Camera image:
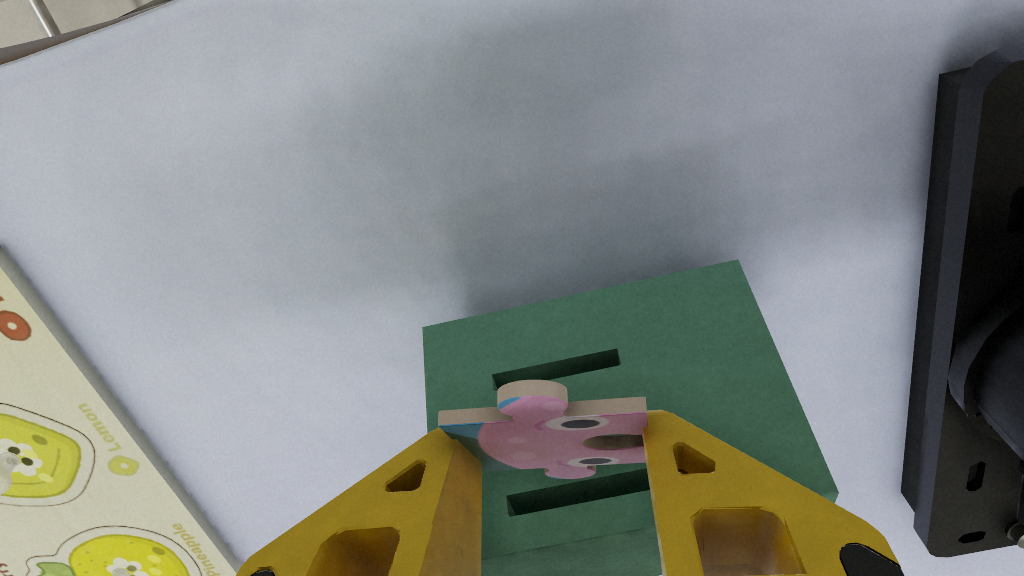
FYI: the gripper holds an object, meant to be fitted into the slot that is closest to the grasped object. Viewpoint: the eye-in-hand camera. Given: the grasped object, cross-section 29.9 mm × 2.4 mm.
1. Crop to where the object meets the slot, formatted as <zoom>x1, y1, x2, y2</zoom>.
<zoom>320, 46, 850, 576</zoom>
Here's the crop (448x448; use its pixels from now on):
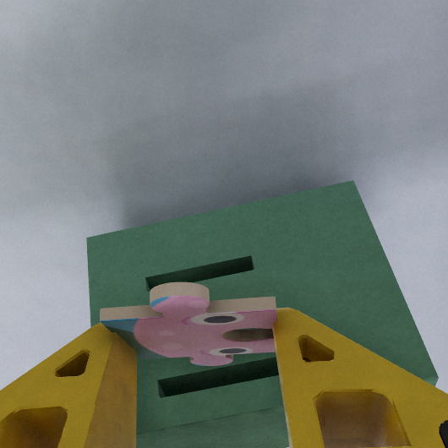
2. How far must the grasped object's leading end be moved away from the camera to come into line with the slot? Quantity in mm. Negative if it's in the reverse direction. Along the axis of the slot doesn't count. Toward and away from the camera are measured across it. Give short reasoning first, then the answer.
Leading end at (213, 360), slot at (218, 377)
Gap along the axis ≈ 24.6 mm
Pushed straight in, it lands at (225, 400)
Its miss has a component of 24.4 px closer to the camera
Scale that way ≈ 3.73 px/mm
Offset = 24.4 / 3.73 = 6.5 mm
Answer: 6.5
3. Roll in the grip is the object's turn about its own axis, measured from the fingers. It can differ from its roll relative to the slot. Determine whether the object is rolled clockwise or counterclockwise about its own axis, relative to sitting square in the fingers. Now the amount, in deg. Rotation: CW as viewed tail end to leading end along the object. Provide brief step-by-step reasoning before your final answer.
Across its leading end, its midline runs from (198, 361) to (229, 360)
Square in the fingers, that would run from (198, 361) to (229, 359)
So it's rolled about 1° clockwise
Answer: clockwise, 1 degree
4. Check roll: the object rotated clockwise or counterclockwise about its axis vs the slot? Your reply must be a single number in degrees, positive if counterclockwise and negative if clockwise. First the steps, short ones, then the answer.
Across its leading end, its midline runs from (198, 361) to (229, 360)
Matched to the slot, that would run from (199, 363) to (228, 357)
So it's rolled about 9° clockwise
Answer: -9
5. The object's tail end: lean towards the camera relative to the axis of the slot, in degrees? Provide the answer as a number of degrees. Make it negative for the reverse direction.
11
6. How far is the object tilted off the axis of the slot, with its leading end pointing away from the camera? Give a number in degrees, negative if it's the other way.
11
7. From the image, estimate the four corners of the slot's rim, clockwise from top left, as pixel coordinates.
(157, 380), (277, 356), (282, 374), (159, 398)
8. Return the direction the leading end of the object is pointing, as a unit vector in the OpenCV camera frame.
[0.19, 0.44, 0.88]
